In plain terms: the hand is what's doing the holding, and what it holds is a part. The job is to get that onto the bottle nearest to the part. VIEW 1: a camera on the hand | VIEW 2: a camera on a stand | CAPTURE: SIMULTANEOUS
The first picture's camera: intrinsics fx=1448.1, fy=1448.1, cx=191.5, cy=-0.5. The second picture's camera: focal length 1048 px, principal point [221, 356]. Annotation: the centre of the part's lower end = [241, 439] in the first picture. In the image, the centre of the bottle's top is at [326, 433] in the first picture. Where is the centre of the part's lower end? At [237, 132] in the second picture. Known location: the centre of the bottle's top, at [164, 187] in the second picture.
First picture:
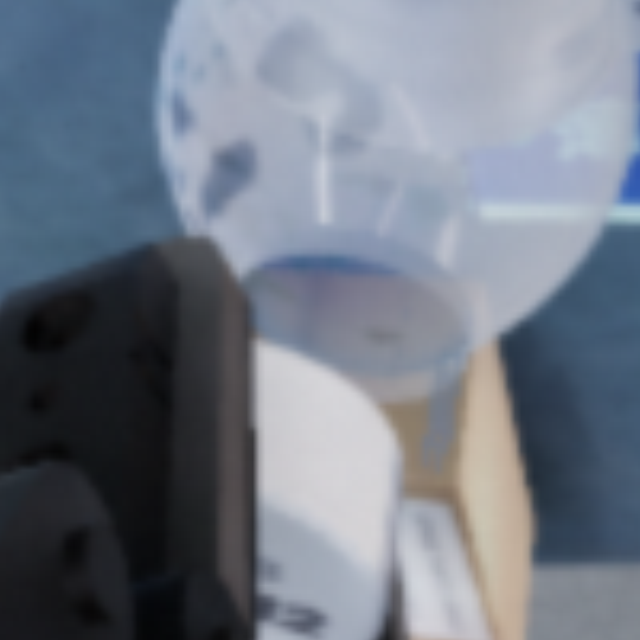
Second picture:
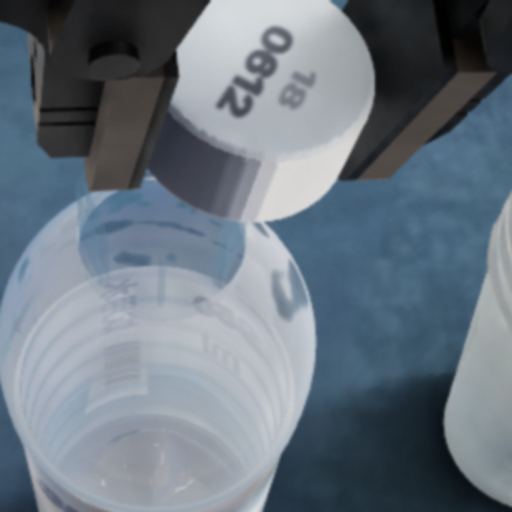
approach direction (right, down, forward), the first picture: [0.24, -0.66, 0.71]
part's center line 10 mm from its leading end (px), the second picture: [252, 87]
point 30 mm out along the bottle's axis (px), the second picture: [171, 33]
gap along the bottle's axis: 7.3 mm
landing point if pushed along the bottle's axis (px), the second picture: [233, 165]
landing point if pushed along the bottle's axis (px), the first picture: [257, 373]
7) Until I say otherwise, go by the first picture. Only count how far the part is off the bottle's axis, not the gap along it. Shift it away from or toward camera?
Away
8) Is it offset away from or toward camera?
Toward
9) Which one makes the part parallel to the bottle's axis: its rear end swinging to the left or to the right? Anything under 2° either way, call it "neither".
neither
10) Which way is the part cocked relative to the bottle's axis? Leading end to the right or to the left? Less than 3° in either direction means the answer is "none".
none
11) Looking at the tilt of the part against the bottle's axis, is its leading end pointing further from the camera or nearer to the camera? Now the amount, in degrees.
7° further
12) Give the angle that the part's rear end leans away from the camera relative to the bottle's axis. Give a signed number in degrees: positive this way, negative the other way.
-7
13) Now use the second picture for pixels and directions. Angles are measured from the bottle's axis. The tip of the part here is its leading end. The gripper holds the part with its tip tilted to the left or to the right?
The tip is tilted to the left.
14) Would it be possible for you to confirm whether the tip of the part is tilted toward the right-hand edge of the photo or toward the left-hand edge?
It is tilted toward the left-hand edge.
